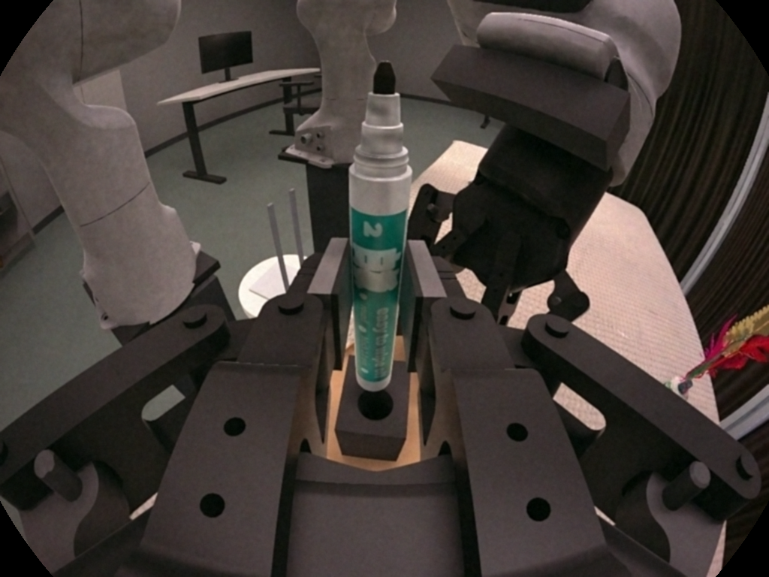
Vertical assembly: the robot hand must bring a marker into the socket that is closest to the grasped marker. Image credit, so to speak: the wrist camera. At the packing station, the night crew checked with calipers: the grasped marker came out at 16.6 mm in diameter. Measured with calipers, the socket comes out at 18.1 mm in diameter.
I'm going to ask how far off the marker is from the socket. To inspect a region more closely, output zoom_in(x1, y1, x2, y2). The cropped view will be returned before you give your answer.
zoom_in(250, 270, 420, 440)
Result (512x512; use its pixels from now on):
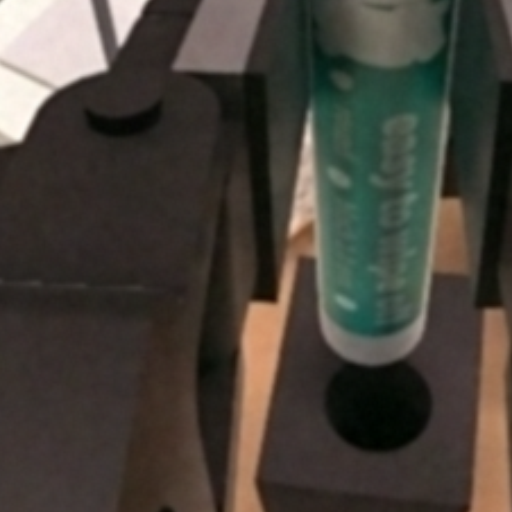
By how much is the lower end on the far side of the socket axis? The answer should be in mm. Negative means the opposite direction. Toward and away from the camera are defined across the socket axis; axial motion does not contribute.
9.3
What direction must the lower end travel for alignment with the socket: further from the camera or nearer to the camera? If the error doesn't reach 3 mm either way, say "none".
nearer
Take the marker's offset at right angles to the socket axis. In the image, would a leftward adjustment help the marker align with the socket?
No
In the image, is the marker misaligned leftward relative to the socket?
Yes
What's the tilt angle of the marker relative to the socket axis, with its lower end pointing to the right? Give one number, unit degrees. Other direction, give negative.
1
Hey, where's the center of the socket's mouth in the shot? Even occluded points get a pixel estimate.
(378, 402)
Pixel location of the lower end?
(372, 320)
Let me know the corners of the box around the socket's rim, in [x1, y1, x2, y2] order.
[324, 355, 432, 452]
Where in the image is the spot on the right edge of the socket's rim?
(432, 405)
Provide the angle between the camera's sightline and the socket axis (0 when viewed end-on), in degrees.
23°
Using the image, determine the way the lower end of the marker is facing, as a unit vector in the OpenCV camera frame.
[-0.04, 0.71, 0.70]
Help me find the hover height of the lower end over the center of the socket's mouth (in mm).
12.3 mm
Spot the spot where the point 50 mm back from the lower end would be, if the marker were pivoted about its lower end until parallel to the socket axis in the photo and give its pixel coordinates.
(384, 119)
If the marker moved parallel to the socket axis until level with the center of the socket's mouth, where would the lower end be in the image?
(370, 353)
